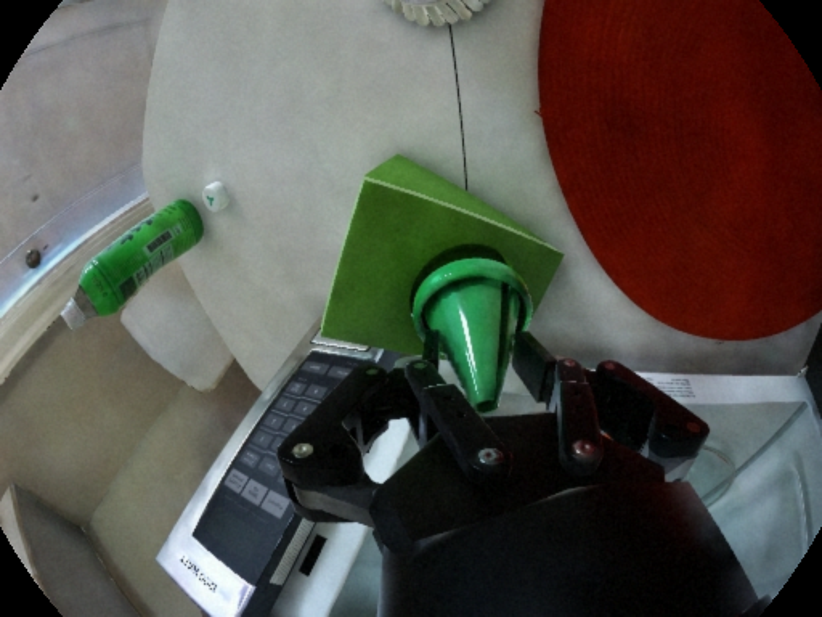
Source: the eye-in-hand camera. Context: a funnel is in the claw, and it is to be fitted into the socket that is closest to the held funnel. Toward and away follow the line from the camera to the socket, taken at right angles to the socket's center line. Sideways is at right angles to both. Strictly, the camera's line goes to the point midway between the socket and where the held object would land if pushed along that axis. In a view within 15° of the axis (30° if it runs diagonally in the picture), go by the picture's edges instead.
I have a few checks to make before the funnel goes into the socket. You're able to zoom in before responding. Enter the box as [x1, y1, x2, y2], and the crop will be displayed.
[370, 160, 610, 400]
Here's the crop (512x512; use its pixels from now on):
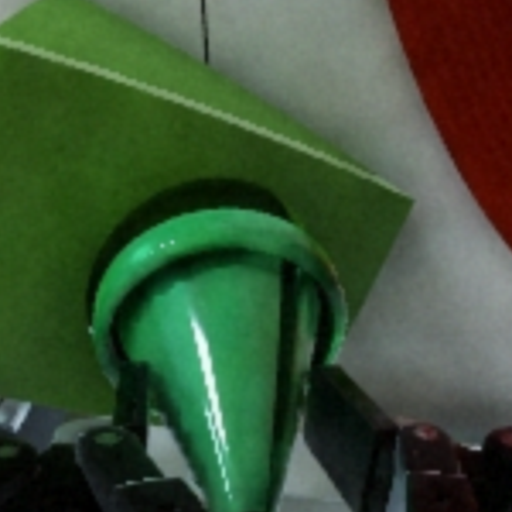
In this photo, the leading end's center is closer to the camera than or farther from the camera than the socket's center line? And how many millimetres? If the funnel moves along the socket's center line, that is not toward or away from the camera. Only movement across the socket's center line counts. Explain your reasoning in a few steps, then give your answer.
Leading end at (218, 315), socket at (205, 293)
Gap along the axis ≈ 10.4 mm
Pushed straight in, it lands at (206, 298)
Its miss has a component of 4.5 px farther from the camera
Scale that way ≈ 2.84 px/mm
Offset = 4.5 / 2.84 = 1.6 mm
=> farther, 1.6 mm
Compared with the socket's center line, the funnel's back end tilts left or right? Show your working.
Leading end at (218, 315)
50 mm back along its center line: (239, 456)
If it were straight, that would be at (290, 425)
The difference has a component of 61.0 px left
At about 4.42 px/mm, that's 61.0 / 4.42 = 13.8 mm
Its back end leans asin(13.8 / 50) = 16° that way, so its leading end points right
=> left
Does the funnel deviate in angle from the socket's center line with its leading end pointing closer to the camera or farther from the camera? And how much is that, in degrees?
closer, 2°
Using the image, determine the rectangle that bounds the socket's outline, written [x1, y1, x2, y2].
[87, 177, 313, 393]
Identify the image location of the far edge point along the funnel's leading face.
(268, 388)
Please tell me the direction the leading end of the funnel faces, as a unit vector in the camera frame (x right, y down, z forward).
[0.04, -0.64, 0.76]
